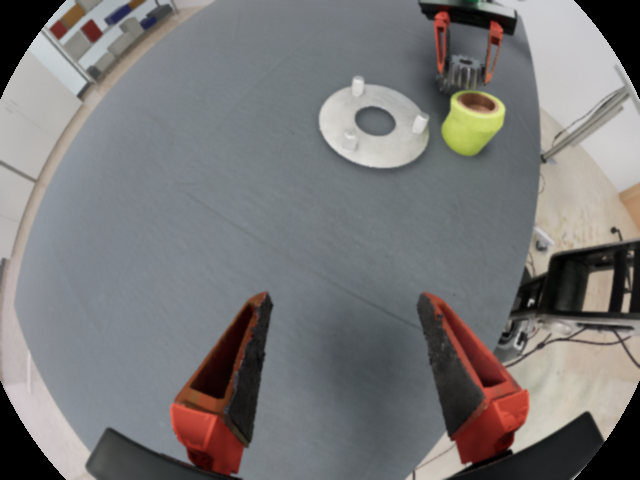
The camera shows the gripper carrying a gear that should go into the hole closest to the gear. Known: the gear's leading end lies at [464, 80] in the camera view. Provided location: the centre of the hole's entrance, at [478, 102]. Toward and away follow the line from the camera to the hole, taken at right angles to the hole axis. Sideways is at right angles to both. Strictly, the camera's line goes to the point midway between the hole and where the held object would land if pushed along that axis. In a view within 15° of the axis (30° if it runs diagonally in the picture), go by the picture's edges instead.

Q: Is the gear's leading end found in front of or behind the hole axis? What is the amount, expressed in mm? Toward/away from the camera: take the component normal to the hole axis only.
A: Unclear from this view: somewhere between 0.0 mm and 11.0 mm behind. I'd look again from closer, or from another side.
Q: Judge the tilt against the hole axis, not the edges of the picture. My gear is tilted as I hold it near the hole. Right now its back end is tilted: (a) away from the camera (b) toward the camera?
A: b
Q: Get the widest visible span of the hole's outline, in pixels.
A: 35 px
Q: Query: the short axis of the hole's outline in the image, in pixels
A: 16 px
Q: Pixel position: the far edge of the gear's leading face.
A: [465, 73]
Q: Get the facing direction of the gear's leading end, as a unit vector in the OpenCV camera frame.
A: [0.29, 0.42, 0.86]
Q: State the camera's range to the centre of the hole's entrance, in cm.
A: 31.7 cm
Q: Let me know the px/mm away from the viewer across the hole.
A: 0.4
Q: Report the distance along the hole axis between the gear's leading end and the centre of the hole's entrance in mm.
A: 23.9 mm
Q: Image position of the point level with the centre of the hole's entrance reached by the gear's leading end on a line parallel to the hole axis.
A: [464, 98]
